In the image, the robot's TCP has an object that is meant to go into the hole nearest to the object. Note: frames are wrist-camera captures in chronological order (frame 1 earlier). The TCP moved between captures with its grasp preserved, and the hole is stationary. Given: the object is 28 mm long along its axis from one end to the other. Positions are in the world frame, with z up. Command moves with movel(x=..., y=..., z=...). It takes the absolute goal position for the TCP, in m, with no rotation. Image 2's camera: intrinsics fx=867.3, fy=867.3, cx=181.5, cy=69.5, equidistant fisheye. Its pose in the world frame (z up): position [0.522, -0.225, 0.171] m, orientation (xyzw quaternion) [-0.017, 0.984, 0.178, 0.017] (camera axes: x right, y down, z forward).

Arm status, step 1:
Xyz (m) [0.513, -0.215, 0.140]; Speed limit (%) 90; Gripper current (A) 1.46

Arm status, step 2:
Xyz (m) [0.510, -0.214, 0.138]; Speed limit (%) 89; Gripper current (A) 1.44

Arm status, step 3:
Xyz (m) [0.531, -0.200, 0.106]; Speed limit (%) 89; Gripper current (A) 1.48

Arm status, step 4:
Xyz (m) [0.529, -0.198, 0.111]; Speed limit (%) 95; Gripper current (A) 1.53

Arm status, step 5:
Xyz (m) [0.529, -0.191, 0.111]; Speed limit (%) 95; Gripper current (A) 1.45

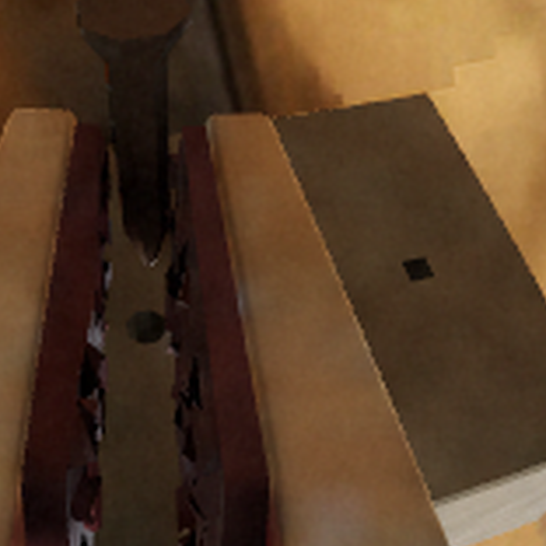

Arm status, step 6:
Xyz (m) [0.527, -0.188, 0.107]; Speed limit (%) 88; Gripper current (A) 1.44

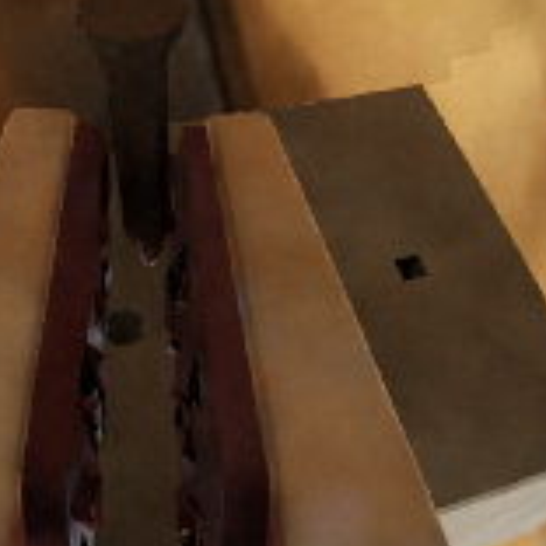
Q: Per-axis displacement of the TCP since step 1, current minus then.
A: [0.014, 0.027, -0.033]

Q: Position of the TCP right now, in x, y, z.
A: [0.527, -0.188, 0.107]

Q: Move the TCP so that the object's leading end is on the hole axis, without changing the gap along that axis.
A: movel(x=0.531, y=-0.191, z=0.100)
